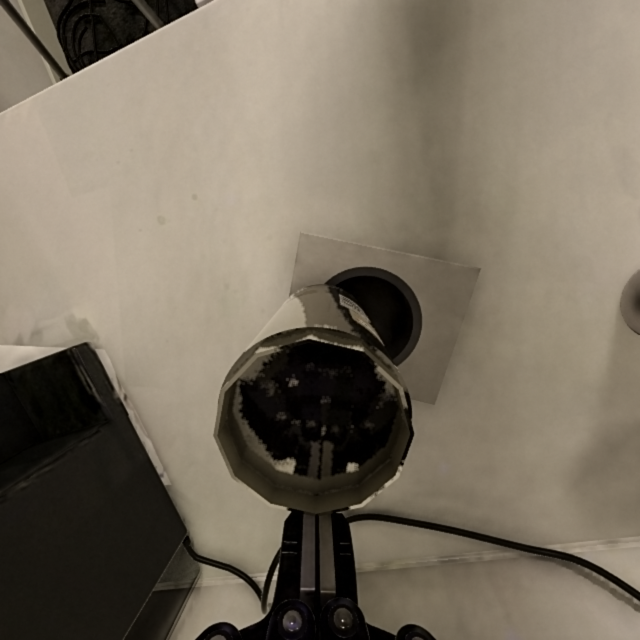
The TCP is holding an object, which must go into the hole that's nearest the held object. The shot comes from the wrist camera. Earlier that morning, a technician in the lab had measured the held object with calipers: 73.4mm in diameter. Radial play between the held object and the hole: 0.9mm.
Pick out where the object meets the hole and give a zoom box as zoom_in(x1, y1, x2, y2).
zoom_in(150, 200, 450, 500)
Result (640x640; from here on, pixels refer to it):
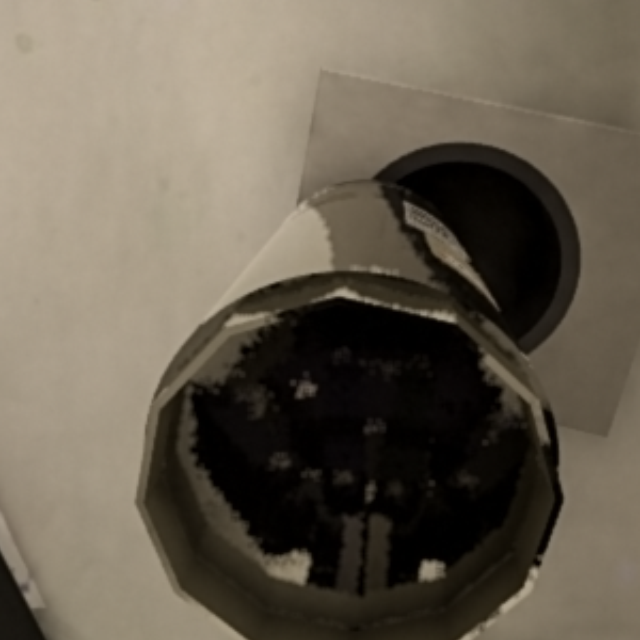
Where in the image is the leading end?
(366, 279)
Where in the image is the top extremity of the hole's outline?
(460, 161)
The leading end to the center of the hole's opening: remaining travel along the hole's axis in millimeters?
Hard to tell from nearly end-on: roughly 0 to 17 mm. A side view would help.
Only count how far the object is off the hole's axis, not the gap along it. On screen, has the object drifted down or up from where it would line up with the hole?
Down
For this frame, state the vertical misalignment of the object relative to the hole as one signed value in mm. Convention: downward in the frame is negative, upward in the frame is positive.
-5.4 mm
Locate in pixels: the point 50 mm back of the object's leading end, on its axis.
(362, 326)
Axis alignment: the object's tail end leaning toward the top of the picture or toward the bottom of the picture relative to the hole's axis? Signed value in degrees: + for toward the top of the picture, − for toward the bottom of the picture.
-0.2
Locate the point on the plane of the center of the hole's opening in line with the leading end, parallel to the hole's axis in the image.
(368, 274)
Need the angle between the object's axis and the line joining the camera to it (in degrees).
15.9°
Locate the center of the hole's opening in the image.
(456, 263)
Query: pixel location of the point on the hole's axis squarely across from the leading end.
(456, 268)
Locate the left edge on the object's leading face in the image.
(267, 278)
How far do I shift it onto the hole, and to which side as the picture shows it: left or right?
32.9 mm to the right
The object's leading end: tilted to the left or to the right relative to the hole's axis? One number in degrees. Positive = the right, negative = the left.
-5.8
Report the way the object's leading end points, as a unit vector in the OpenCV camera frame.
[0.03, -0.24, 0.97]
